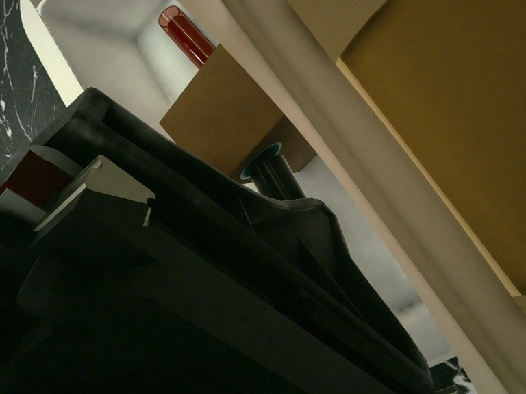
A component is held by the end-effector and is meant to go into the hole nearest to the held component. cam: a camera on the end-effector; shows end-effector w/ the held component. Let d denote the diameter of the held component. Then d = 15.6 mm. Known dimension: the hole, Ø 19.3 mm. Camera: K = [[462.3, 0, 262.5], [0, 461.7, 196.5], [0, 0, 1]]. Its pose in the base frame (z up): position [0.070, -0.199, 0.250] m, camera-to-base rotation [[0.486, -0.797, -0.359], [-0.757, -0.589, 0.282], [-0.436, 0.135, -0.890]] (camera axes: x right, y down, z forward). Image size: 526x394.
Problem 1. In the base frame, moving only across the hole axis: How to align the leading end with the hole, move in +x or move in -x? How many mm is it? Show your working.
Move right ≈ -0.3 mm, along [0.91, -0.19, -0.37]
Move away from the camera ≈ 3.3 mm, along [-0.36, 0.08, -0.93]
x: -0.3 × 0.91 + 3.3 × -0.36 = -1.5 mm
So: 1.5 mm -x

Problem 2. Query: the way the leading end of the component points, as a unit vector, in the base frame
[0.38, 0.92, -0.09]

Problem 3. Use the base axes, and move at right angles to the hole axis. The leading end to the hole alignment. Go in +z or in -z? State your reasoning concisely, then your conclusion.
Move right ≈ -0.3 mm, along [0.91, -0.19, -0.37]
Move away from the camera ≈ 3.3 mm, along [-0.36, 0.08, -0.93]
z: -0.3 × -0.37 + 3.3 × -0.93 = -3.0 mm
So: -z

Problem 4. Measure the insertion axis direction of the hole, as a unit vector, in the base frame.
[0.21, 0.98, 0.00]

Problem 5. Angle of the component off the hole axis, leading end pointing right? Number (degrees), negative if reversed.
11

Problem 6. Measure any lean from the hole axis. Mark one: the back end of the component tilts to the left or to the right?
left

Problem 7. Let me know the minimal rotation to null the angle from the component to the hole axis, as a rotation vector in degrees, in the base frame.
[5, -1, 10]

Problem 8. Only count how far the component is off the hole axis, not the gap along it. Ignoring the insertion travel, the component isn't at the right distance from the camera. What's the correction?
Move it farther from the camera.

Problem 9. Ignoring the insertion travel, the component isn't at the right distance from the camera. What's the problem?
It's too close to the camera.

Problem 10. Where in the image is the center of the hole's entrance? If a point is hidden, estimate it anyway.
[261, 161]

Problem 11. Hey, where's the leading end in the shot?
[265, 164]

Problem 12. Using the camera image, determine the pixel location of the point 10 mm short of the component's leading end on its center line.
[277, 186]

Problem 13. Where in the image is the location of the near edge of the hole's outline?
[257, 156]

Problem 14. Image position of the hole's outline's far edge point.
[265, 165]

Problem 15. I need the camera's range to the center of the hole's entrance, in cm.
18.9 cm

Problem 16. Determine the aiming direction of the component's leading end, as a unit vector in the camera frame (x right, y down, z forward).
[-0.48, -0.86, 0.20]

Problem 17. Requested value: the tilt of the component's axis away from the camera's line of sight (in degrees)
75

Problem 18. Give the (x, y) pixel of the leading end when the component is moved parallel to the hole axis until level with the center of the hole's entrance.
[260, 159]

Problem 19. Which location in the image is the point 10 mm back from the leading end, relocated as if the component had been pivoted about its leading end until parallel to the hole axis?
[281, 183]

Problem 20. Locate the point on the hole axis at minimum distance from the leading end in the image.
[266, 166]
